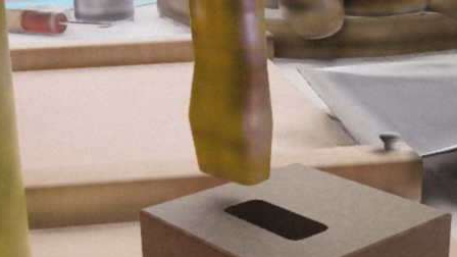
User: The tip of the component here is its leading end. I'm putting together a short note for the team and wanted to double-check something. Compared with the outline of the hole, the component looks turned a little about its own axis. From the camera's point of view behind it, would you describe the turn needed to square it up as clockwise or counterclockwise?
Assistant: Clockwise
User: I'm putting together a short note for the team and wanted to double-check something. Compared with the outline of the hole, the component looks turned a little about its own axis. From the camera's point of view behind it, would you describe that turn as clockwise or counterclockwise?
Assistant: Counterclockwise
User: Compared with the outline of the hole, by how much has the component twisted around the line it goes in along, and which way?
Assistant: Anticlockwise, 7°.
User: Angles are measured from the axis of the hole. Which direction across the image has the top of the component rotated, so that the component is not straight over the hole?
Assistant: Left
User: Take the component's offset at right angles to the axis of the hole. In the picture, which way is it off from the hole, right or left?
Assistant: left
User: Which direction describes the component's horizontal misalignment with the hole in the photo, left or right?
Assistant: Left
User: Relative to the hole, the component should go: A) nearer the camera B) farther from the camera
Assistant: A
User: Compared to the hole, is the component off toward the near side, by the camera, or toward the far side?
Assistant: Toward the far side, 13.0 mm.
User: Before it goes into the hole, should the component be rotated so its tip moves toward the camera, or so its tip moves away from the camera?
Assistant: It should be rotated so its tip moves toward the camera.
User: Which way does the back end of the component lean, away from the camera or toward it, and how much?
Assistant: Toward the camera, 3 degrees.
